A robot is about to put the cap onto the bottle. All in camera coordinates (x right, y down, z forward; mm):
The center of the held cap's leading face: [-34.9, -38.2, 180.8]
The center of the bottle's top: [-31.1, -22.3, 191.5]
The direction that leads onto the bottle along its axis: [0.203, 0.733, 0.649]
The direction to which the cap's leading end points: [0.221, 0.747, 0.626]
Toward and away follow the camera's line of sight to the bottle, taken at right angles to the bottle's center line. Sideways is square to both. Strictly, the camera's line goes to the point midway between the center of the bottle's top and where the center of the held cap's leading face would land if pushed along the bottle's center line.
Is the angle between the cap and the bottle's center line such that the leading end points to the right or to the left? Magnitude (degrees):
right, 1°
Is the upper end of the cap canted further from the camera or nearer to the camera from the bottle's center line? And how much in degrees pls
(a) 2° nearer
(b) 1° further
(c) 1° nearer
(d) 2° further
d
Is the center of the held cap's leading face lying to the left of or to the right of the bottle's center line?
right
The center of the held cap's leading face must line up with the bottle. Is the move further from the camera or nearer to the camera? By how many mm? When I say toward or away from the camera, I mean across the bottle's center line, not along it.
nearer, 2.4 mm
